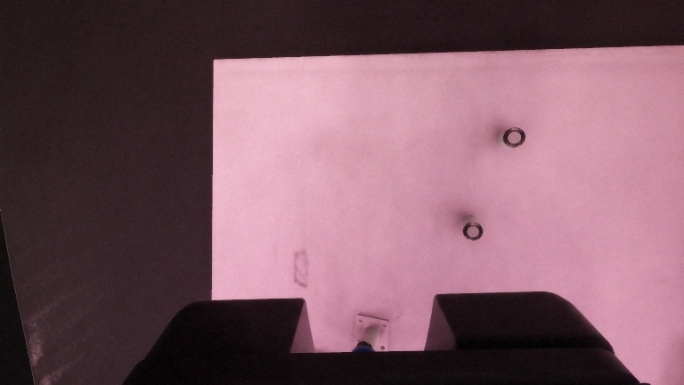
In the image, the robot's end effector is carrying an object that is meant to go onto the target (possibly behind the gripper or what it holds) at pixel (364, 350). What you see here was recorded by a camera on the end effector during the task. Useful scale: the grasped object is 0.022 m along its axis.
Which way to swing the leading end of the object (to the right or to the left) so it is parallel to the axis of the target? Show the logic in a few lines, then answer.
Leading end at (363, 360)
10 mm back along its center line: (364, 370)
If it were straight, that would be at (358, 374)
The difference has a component of 4.3 px to the right
At about 2.35 px/mm, that's 4.3 / 2.35 = 1.8 mm
Its rear end leans asin(1.8 / 10) = 10° that way, so its leading end points to the left
Answer: Right
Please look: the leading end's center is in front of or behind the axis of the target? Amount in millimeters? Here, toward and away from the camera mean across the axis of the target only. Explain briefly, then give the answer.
Leading end at (363, 360), target at (364, 350)
Gap along the axis ≈ 2.2 mm
Pushed straight on, it lands at (364, 357)
Its miss has a component of 6.7 px away from the viewer
Scale that way ≈ 1.86 px/mm
Offset = 6.7 / 1.86 = 3.6 mm
Answer: Behind, 3.6 mm
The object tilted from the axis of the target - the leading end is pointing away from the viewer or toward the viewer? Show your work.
Leading end at (363, 360)
10 mm back along its center line: (364, 370)
If it were straight, that would be at (358, 374)
The difference has a component of 5.1 px toward the viewer
At about 1.98 px/mm, that's 5.1 / 1.98 = 2.6 mm
Its rear end leans asin(2.6 / 10) = 15° that way, so its leading end points away from the viewer
Answer: Away
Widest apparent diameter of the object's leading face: 32 px
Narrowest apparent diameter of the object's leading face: 30 px
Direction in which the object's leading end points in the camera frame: [0.04, 0.07, 1.00]
